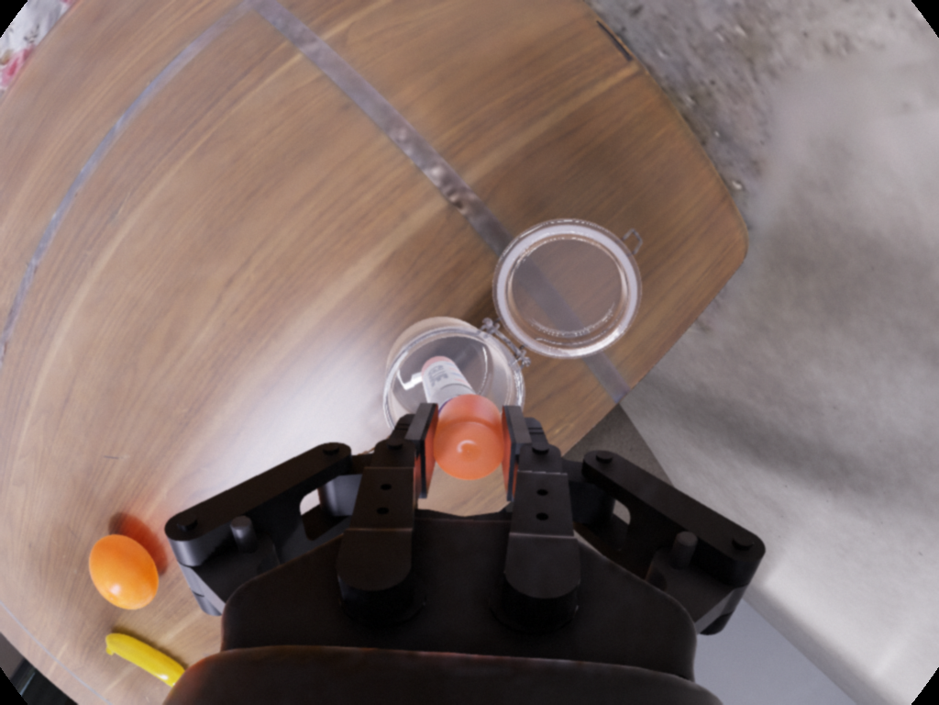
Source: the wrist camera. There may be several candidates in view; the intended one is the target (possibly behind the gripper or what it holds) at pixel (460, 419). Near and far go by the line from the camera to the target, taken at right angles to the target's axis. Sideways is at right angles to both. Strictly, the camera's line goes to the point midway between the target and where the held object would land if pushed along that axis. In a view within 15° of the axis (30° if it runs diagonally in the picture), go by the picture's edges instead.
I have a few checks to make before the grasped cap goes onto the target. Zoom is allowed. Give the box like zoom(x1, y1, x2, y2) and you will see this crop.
zoom(390, 340, 530, 480)
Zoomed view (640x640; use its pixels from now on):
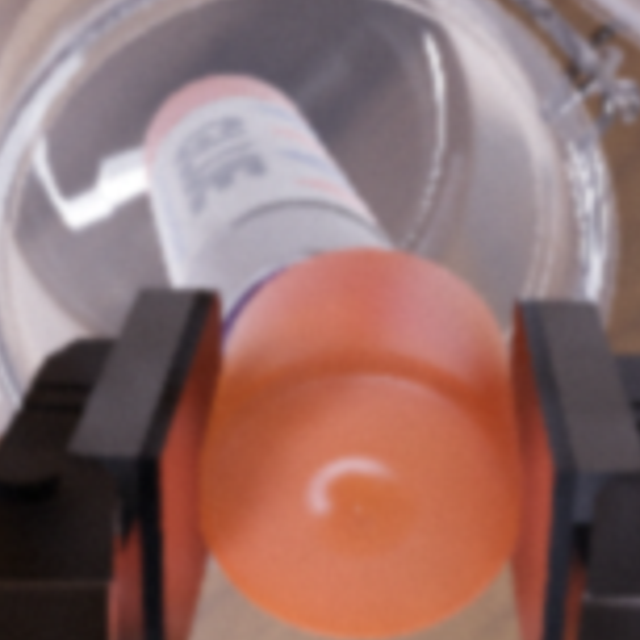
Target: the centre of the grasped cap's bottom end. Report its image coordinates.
[366, 383]
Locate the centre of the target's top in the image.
[321, 363]
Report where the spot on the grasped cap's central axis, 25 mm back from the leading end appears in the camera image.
[359, 508]
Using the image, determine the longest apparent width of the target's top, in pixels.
236 px
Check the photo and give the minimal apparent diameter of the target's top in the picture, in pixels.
217 px
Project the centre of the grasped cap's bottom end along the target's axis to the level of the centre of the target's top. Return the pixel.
[329, 310]
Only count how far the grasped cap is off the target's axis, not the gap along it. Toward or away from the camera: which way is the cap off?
Toward the camera
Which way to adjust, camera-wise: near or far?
Far.
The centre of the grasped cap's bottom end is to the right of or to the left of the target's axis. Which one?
right
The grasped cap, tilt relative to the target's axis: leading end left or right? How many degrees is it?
right, 12°
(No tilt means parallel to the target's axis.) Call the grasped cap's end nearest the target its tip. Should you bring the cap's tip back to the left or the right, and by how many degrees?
The left, 12°
